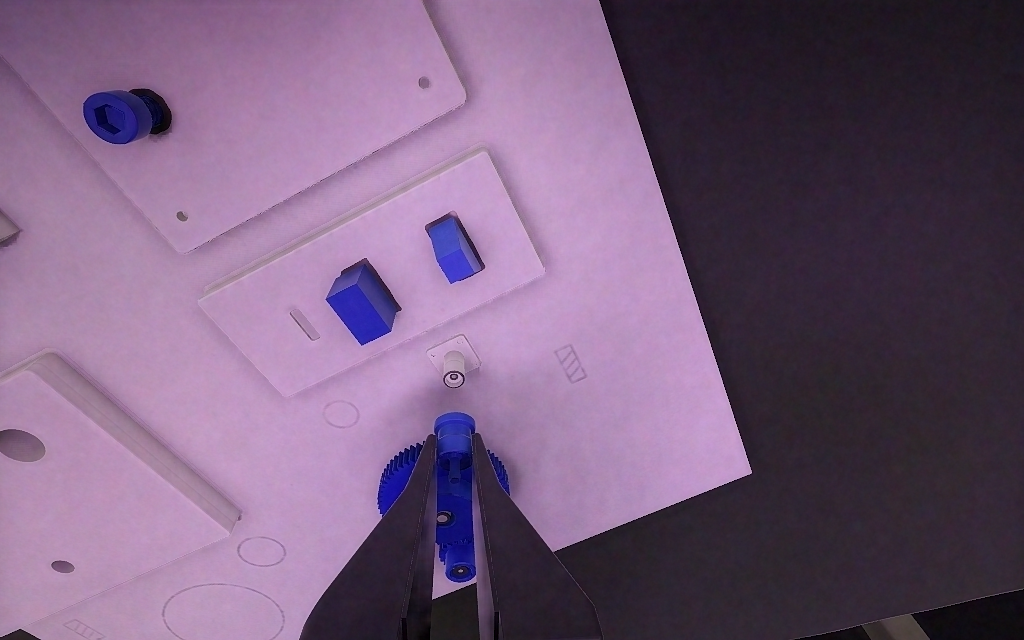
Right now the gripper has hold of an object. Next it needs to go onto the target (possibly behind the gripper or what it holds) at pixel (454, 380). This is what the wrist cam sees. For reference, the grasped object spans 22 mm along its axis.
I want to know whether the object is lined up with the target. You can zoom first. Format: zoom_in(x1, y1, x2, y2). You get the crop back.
zoom_in(380, 360, 560, 540)
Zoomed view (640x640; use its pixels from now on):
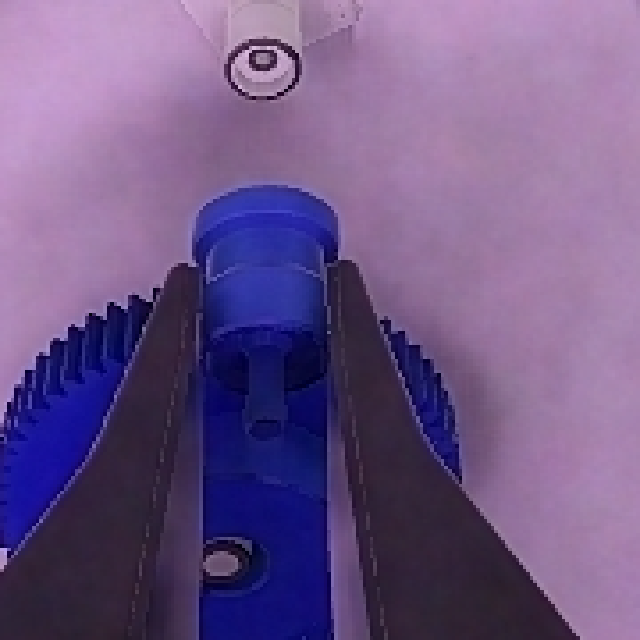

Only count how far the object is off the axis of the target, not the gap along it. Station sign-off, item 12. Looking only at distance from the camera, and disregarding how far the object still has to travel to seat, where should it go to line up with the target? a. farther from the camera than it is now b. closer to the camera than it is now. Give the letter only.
b

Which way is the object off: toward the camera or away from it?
Away from the camera, 4 mm.

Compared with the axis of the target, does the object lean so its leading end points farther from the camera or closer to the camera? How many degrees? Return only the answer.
Closer, 15.2°

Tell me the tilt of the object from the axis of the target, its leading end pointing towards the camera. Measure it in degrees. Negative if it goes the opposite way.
15.2

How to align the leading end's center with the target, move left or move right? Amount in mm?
0 mm

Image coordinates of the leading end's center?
[266, 225]

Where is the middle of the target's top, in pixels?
[263, 71]

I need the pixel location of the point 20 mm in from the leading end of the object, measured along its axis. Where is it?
[265, 407]

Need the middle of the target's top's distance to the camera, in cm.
19.9 cm

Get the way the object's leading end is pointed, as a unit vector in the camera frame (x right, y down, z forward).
[-0.08, -0.70, 0.71]

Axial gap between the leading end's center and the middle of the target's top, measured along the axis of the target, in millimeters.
21 mm

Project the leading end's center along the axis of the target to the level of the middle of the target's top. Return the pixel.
[266, 98]

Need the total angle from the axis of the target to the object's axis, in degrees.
15.2°
